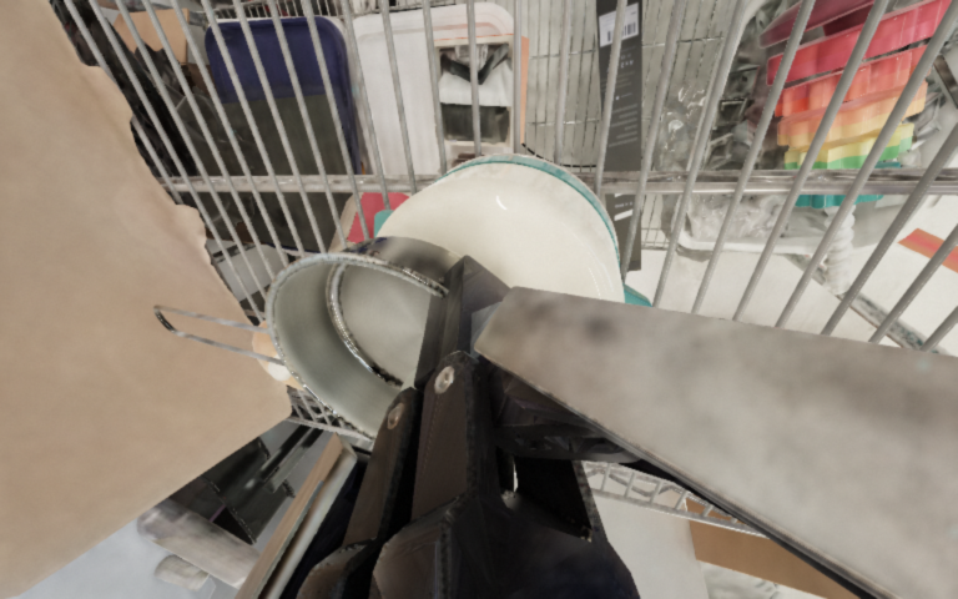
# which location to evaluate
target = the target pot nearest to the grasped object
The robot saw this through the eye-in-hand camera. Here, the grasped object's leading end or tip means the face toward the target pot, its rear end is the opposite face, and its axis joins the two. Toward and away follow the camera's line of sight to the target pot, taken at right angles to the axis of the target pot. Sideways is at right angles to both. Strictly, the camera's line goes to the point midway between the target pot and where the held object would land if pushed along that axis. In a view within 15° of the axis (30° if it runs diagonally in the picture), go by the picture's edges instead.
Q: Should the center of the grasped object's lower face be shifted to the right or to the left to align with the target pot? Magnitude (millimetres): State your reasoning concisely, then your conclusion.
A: Leading end at [424, 330], target pot at [480, 324]
Gap along the axis ≈ 14.0 mm
Pushed straight on, it lands at [436, 312]
Its miss has a component of 43.7 px to the left
Scale that way ≈ 2.19 px/mm
Offset = 43.7 / 2.19 = 20.0 mm
Answer: 20.0 mm right
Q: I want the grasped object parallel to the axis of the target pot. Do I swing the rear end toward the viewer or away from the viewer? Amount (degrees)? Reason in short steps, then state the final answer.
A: Leading end at [424, 330]
20 mm back along its center line: [401, 364]
If it were straight, that would be at [401, 362]
The difference has a component of 1.8 px away from the viewer
At about 1.69 px/mm, that's 1.8 / 1.69 = 1.1 mm
Its rear end leans asin(1.1 / 20) = 3° that way, so its leading end points toward the viewer
Answer: 3° toward
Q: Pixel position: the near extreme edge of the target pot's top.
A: [545, 221]
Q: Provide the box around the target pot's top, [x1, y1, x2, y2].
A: [370, 201, 610, 407]
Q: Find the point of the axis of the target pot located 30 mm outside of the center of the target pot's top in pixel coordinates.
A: [458, 371]
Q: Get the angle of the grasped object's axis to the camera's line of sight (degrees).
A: 49
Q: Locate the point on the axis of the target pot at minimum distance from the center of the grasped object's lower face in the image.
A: [471, 344]
